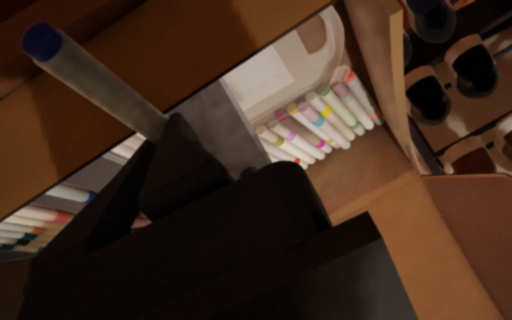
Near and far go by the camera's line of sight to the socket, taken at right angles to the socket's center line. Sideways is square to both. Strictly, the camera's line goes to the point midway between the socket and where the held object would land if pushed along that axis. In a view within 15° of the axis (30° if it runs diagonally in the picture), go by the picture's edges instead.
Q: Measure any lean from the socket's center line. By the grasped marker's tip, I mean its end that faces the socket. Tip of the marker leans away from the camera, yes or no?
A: Yes
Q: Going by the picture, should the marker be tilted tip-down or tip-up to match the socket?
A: tip-up
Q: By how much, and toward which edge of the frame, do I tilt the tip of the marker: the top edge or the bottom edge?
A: 4.5° toward the top edge
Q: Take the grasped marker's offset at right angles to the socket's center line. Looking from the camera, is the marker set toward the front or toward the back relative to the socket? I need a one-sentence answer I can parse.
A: It is set toward the back.
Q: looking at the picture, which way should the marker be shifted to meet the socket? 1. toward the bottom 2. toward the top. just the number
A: 2
